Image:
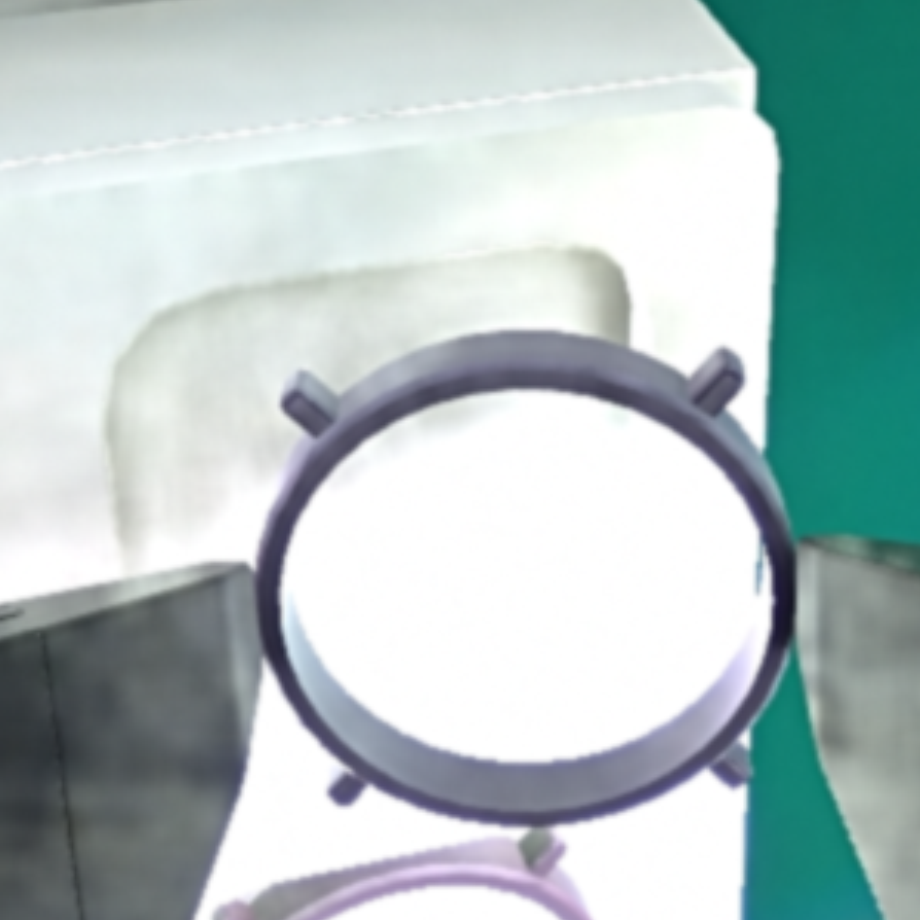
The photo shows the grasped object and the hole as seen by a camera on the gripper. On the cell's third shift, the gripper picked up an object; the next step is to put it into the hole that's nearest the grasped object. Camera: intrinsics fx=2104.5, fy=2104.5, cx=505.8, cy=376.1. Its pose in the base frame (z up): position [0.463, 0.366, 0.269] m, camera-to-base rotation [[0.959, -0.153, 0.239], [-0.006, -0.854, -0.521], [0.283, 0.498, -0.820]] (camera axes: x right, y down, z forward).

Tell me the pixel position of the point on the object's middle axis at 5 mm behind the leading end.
(525, 595)
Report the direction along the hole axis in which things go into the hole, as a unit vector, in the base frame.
[0.00, 0.00, -1.00]
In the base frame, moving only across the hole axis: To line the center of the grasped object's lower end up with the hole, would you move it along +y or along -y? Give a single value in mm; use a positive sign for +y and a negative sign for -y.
-2
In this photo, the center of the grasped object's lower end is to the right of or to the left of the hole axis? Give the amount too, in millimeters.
right, 9 mm
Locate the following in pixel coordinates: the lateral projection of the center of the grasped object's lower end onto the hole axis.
(429, 599)
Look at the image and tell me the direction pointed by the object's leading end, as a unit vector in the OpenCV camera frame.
[0.01, -0.43, 0.90]
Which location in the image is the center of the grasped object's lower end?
(525, 566)
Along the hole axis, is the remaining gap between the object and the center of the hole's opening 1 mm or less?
no
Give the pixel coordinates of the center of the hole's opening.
(392, 515)
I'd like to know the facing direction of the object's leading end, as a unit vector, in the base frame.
[0.29, -0.10, -0.95]
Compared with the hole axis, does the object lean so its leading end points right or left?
right
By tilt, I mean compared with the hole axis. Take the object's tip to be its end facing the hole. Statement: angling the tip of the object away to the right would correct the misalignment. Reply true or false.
false
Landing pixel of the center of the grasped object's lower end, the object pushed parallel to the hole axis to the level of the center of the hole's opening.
(483, 483)
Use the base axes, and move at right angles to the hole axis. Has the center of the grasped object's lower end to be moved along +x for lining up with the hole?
no
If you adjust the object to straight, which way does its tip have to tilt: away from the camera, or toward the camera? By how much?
Toward the camera, 11 degrees
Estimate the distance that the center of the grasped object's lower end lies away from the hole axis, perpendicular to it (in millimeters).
9 mm
